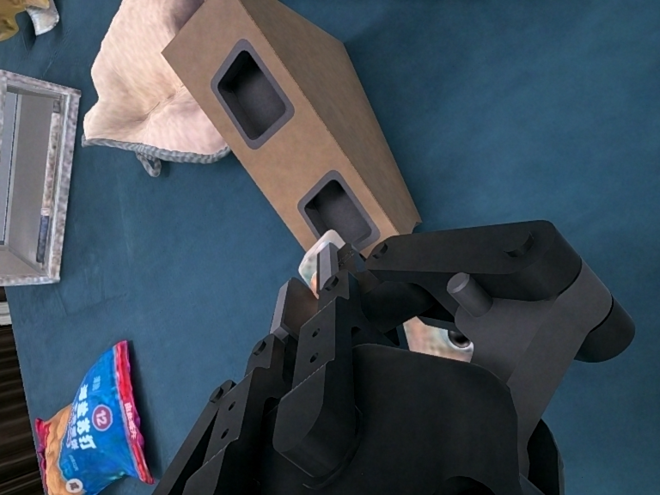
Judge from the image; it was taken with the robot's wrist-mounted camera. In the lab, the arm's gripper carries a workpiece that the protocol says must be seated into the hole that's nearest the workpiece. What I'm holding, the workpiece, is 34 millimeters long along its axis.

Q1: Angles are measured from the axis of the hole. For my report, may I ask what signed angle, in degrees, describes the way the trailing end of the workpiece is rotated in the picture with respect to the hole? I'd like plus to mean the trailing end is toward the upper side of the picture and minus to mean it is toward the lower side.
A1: +7.5°

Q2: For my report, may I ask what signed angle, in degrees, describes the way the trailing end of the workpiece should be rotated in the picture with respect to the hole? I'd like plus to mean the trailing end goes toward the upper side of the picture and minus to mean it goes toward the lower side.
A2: -7.5°

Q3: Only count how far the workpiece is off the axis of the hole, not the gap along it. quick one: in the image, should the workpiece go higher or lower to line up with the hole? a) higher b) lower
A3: a

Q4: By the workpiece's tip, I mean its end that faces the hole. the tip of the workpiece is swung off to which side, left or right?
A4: left

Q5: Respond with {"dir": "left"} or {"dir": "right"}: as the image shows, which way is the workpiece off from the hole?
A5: {"dir": "right"}

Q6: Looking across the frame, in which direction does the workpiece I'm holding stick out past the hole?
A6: To the right.
